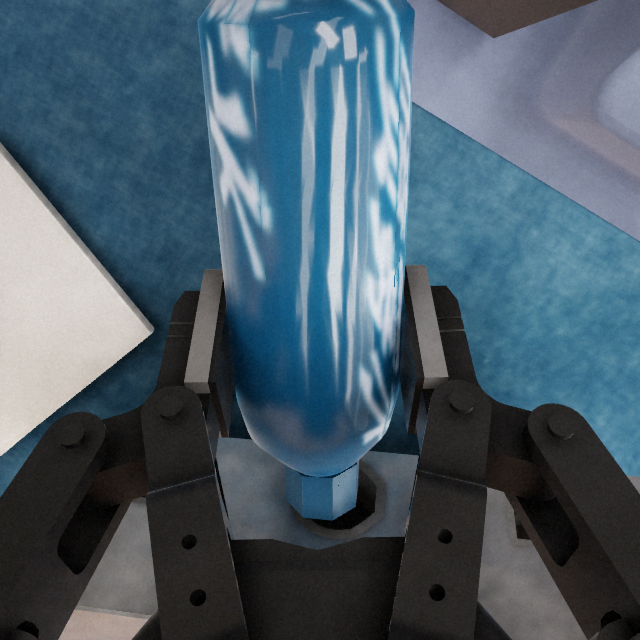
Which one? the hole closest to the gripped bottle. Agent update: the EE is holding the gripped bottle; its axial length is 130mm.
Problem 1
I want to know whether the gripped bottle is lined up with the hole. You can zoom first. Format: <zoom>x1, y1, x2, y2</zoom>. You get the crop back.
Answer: <zoom>100, 230, 450, 580</zoom>
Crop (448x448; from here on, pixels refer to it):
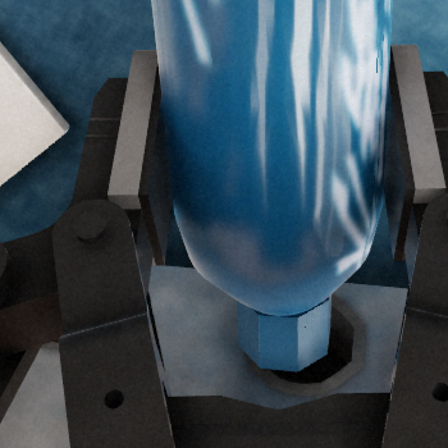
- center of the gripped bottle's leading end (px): [285, 336]
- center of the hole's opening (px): [305, 339]
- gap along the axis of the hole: 1.8 mm
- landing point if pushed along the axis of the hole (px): [285, 341]
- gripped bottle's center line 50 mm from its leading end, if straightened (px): [279, 176]

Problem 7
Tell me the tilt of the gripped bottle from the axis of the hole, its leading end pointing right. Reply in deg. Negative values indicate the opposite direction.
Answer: 0

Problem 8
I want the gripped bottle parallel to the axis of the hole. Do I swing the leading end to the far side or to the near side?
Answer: far side

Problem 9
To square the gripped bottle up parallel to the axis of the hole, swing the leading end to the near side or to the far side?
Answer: far side

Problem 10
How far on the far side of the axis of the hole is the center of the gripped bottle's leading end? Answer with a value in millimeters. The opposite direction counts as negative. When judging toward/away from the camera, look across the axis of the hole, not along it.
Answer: -0.5
